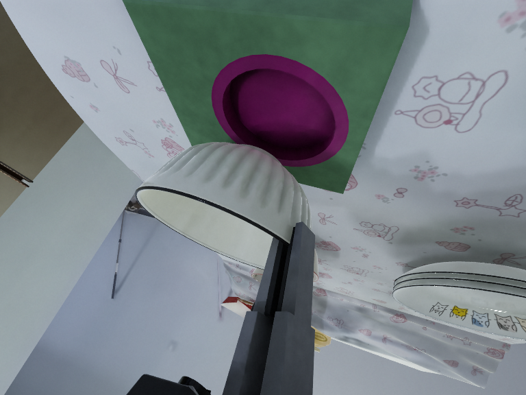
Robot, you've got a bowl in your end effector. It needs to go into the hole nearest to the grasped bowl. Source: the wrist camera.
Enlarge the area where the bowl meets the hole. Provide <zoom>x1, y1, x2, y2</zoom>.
<zoom>150, 0, 460, 310</zoom>
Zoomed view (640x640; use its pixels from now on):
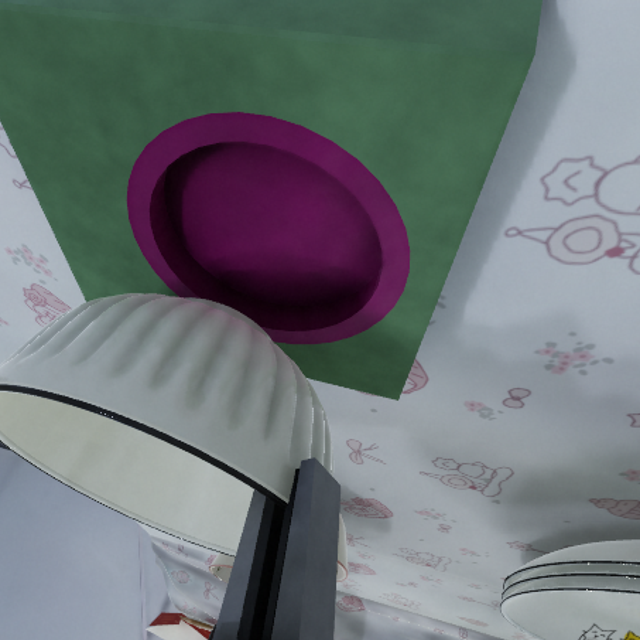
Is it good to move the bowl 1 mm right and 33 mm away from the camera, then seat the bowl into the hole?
No. That move goes the wrong way. Swing the bowl's back end 3° towards the camera, pivoting on its leading end. Shift the bowl 1 mm right and 33 mm towards the camera. Then slide it straight in.
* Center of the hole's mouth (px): [260, 253]
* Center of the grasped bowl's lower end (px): [219, 340]
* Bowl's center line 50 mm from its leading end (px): [162, 459]
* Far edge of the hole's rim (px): [233, 317]
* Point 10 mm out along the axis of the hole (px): [251, 275]
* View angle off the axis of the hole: 48°
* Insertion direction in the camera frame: [0.33, -0.84, 0.44]
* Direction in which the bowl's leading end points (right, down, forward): [0.36, -0.84, 0.40]
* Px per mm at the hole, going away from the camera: 2.1
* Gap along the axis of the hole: 17 mm
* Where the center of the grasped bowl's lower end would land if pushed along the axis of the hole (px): [233, 306]
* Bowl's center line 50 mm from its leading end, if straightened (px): [167, 459]
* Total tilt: 3°
